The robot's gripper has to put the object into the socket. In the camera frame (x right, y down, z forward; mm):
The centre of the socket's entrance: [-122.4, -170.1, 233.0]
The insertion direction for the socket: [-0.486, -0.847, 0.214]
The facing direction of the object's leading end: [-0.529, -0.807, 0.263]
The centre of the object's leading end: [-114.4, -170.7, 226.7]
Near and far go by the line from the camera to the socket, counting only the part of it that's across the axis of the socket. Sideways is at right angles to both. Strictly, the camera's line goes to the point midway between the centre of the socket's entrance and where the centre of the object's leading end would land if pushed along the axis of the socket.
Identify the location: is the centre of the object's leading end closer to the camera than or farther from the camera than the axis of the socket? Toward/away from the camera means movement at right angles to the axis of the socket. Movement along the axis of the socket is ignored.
closer

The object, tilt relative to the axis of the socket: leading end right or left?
left

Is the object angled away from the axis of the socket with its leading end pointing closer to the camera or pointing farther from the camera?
farther

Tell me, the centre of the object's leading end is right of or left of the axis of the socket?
right
